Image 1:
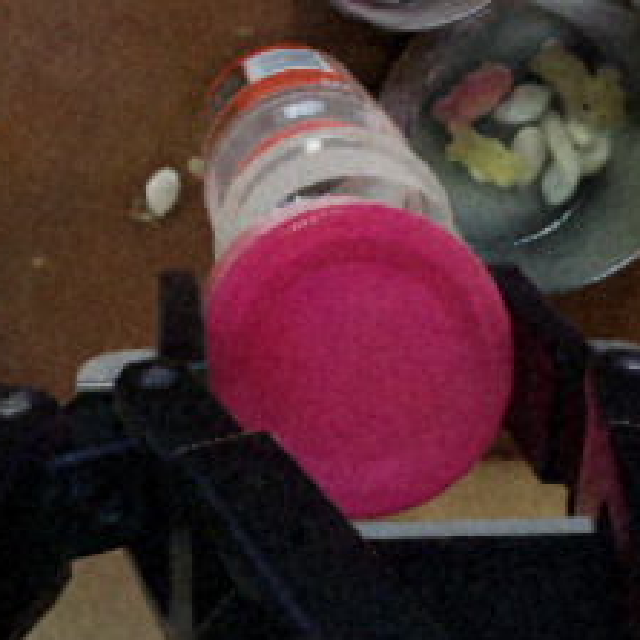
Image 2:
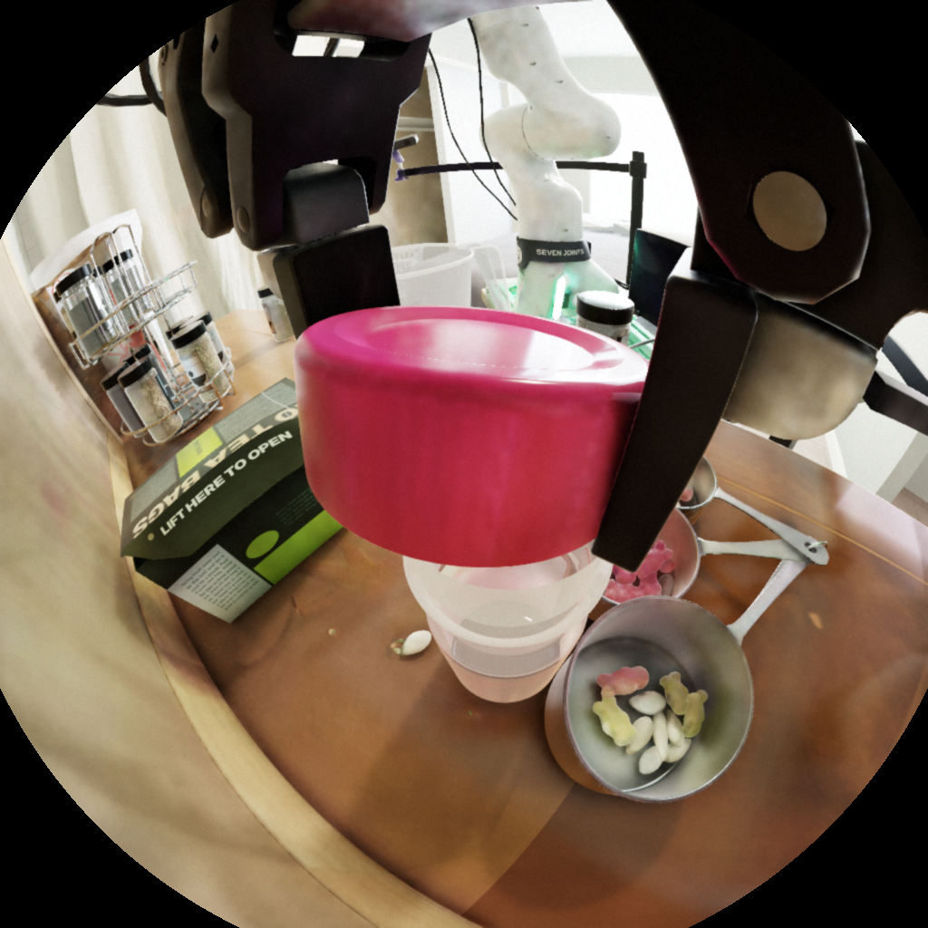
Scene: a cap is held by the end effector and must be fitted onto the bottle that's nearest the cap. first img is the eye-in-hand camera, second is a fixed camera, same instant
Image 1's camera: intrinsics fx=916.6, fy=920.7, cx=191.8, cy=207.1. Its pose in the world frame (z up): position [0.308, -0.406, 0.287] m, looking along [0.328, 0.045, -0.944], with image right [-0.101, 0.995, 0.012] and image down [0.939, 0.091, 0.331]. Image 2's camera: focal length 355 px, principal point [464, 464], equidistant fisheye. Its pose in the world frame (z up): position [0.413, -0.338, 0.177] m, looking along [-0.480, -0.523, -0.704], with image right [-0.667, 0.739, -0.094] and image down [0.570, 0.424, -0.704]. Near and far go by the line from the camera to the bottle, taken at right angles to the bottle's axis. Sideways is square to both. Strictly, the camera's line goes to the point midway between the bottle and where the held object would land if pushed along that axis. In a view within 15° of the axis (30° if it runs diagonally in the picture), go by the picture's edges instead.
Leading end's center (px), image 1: [336, 341]
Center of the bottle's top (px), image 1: [336, 251]
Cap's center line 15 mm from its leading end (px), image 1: [352, 359]
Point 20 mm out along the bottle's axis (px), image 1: [353, 291]
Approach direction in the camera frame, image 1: [-0.01, -0.33, 0.94]
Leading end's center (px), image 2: [468, 447]
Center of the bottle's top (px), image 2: [508, 533]
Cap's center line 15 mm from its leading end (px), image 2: [477, 359]
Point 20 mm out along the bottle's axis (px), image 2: [508, 475]
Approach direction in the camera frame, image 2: [0.09, 0.70, 0.70]
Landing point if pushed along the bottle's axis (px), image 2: [479, 542]
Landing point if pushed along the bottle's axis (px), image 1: [314, 276]

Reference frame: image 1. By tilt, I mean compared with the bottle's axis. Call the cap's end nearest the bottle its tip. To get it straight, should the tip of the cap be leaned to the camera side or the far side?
Lean it 15° to the camera side.

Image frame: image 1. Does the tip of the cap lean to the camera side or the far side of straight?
It leans to the far side, by 15°.

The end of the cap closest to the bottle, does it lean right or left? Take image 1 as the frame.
It leans left.

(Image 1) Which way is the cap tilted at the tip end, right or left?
Left

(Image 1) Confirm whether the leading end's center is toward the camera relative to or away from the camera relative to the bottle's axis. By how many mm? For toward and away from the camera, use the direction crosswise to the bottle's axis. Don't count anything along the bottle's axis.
Away, 3.5 mm

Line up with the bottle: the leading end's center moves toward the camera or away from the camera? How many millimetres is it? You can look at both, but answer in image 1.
Toward, 3.5 mm
